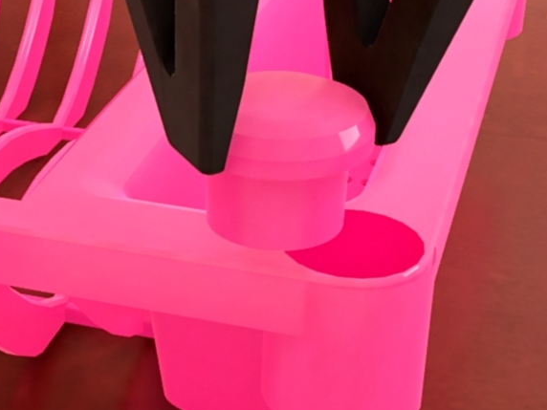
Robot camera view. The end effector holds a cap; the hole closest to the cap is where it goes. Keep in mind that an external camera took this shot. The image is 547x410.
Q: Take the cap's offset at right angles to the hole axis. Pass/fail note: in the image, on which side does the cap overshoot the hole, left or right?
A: Left
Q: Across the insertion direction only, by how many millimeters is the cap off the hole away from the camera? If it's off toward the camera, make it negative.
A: -9.4 mm
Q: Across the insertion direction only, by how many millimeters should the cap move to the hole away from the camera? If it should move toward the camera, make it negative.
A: +9.4 mm
